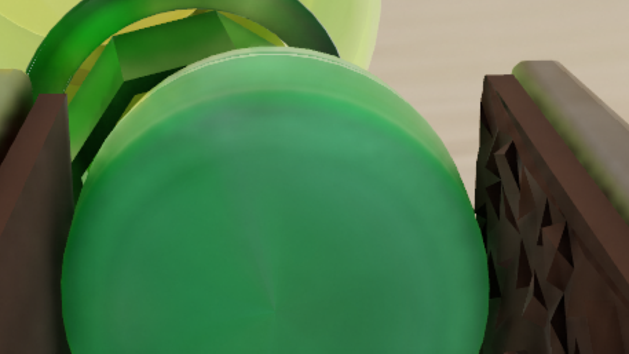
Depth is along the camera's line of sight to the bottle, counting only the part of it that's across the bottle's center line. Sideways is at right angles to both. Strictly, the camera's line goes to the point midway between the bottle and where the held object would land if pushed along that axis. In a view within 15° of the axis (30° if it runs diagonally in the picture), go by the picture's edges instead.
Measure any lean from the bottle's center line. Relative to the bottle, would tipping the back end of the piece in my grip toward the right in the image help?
Yes
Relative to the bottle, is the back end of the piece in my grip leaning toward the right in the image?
No
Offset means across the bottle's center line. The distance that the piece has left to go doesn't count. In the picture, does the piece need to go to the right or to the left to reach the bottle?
It needs to go to the left.
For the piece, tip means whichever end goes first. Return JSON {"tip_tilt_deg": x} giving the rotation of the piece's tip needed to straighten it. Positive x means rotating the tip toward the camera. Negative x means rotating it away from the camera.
{"tip_tilt_deg": 10}
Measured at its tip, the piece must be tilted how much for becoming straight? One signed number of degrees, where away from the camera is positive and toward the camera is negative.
-10°
